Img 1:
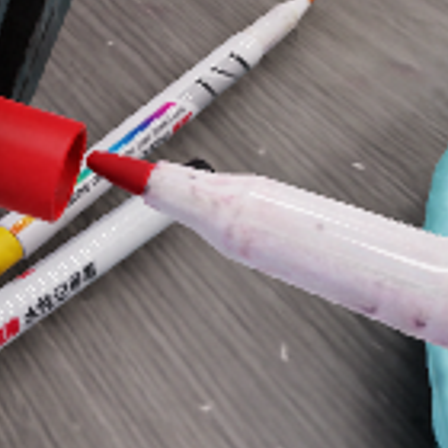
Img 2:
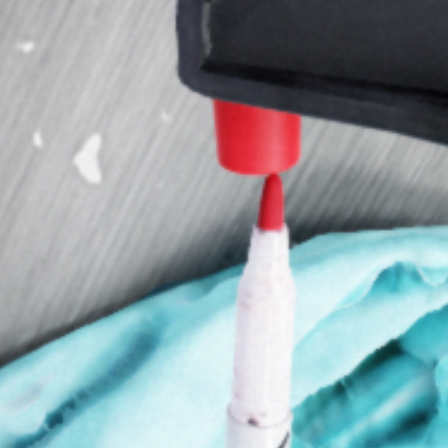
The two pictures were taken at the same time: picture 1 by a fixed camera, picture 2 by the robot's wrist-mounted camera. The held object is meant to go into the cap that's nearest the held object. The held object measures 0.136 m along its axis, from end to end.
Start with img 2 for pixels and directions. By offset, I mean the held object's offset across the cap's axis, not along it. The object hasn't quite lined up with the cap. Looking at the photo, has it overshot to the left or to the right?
It has overshot to the right.

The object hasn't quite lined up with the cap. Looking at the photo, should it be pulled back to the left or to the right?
It should be pulled back to the left.

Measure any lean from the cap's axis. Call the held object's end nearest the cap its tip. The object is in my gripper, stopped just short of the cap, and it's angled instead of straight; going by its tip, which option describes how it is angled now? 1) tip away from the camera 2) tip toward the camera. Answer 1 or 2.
1

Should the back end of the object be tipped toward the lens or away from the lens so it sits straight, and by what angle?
Away from the lens, 7°

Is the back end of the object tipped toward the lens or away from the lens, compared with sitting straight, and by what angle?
Toward the lens, 7°

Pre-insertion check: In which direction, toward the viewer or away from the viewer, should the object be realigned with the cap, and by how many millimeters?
Away from the viewer, 2 mm

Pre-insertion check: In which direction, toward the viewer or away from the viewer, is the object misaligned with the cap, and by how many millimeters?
Toward the viewer, 2 mm

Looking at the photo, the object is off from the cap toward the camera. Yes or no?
Yes

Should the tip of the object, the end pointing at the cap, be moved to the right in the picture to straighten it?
No
